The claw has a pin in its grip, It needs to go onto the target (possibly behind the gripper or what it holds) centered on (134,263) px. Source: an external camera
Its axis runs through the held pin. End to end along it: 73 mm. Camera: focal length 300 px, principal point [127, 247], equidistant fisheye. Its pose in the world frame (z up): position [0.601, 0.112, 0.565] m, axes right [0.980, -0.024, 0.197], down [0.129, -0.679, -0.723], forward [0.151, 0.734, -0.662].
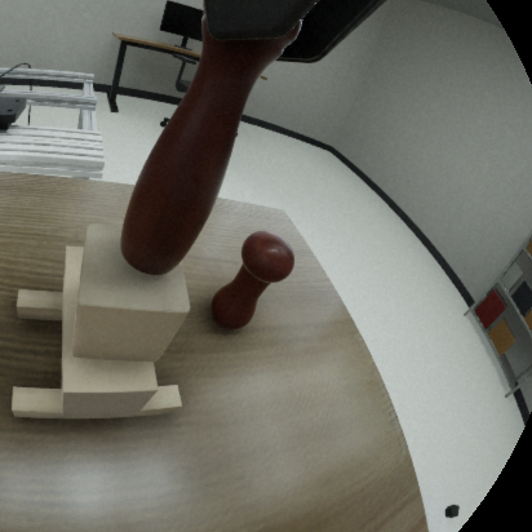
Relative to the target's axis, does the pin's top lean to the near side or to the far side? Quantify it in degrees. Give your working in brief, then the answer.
If it were straight, the pin would be seen about 49° from end-on
It's seen about 46° from end-on
Its top leans 49 - 46 = 3° to the near side, so its lower end points to the far side
So: 3° to the near side
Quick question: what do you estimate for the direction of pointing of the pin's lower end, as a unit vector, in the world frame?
[-0.05, 0.07, -1.00]
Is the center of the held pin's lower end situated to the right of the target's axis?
yes
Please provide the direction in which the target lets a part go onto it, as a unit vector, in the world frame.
[0.00, 0.00, -1.00]
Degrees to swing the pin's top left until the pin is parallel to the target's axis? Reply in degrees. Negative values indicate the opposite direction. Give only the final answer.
4
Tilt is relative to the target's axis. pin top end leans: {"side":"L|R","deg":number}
{"side":"R","deg":4}
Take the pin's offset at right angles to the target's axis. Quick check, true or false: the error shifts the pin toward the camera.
False
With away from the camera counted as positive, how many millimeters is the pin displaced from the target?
3.8 mm
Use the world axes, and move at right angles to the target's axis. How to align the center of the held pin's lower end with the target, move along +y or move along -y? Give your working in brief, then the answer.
Move right ≈ -2.8 mm, along [0.96, -0.27, 0.00]
Move to the far side ≈ -3.8 mm, along [0.27, 0.96, 0.00]
y: -2.8 × -0.27 + -3.8 × 0.96 = -2.9 mm
So: -y
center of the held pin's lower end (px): [148, 252]
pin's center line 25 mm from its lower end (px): [181, 178]
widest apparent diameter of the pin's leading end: 61 px
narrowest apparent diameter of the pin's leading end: 42 px
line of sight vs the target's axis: 46°
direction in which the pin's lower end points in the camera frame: [-0.25, 0.67, 0.70]
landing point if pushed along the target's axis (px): [147, 257]
